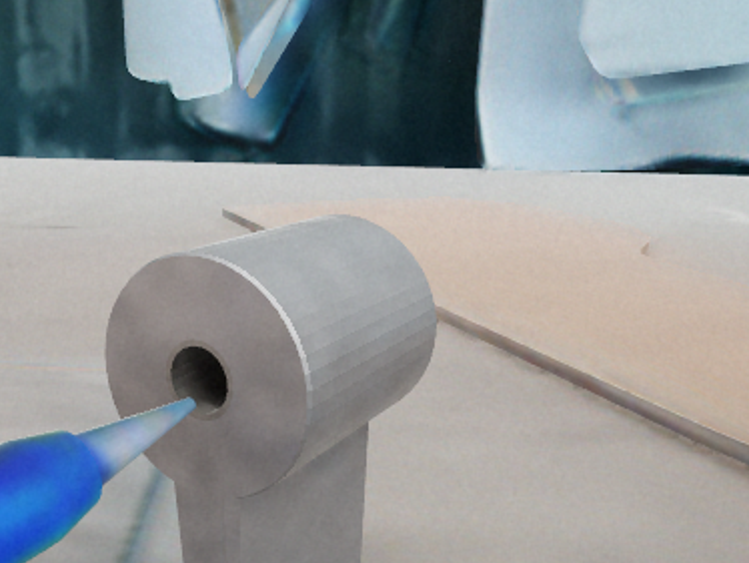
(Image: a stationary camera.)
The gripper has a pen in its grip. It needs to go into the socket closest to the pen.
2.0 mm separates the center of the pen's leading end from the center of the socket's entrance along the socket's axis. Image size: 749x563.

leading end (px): x=190, y=403
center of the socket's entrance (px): x=198, y=380
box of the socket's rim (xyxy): [170, 346, 227, 414]
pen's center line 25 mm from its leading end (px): x=22, y=496
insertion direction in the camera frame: [0.56, -0.27, 0.78]
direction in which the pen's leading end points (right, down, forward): [0.62, -0.35, 0.71]
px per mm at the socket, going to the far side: 6.3
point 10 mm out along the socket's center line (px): x=144, y=405
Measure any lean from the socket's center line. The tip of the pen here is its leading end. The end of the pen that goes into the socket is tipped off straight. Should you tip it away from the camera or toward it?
away
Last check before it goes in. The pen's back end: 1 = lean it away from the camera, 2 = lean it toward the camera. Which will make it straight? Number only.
2
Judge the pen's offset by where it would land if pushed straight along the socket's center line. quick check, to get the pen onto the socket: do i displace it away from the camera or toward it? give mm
toward the camera, 0.9 mm
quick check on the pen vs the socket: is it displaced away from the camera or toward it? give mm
away from the camera, 0.9 mm
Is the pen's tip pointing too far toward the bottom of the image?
No
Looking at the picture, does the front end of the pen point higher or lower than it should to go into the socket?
higher
